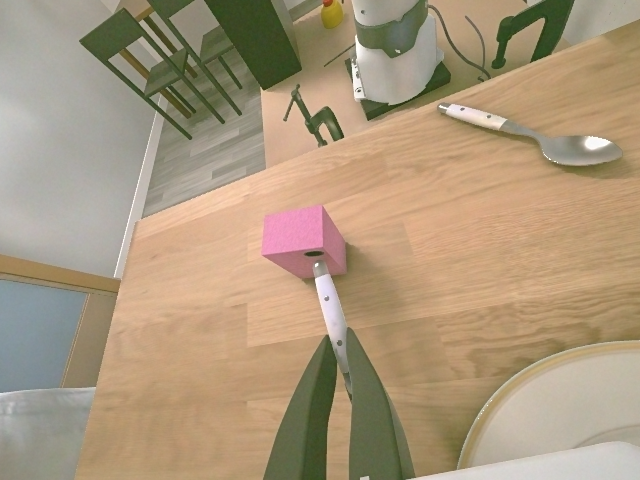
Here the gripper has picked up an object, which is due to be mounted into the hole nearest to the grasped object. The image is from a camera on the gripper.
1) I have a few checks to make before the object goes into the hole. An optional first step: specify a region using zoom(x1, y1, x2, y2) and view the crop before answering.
zoom(270, 240, 370, 340)
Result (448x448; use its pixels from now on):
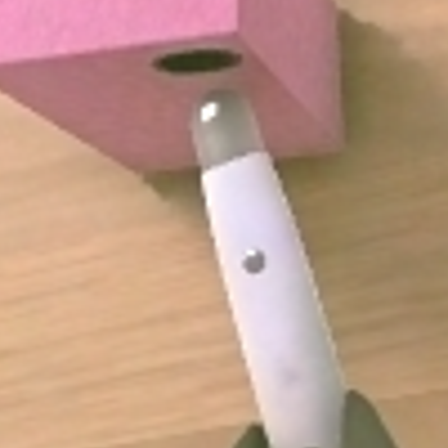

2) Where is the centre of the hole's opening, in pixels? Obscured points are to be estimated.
(197, 62)

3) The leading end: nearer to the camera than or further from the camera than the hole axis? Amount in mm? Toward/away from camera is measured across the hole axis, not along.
Unclear from this view: probably between 4.0 mm nearer and 7.0 mm further. I'd look again from closer, or from another side.

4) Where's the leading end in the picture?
(213, 90)

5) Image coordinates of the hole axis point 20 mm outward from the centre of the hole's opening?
(197, 166)

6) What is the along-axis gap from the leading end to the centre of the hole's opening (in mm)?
5.0 mm

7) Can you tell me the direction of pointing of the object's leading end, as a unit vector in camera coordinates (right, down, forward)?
[-0.27, -0.87, 0.41]

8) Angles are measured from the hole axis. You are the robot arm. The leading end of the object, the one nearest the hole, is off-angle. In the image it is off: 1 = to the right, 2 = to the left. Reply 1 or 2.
2

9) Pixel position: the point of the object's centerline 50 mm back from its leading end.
(292, 357)

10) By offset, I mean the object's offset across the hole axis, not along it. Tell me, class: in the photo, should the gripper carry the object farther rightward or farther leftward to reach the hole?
It should carry it farther leftward.

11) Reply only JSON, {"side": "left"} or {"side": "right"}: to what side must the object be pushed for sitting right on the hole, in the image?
{"side": "left"}

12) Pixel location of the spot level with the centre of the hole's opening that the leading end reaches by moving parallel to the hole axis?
(213, 65)
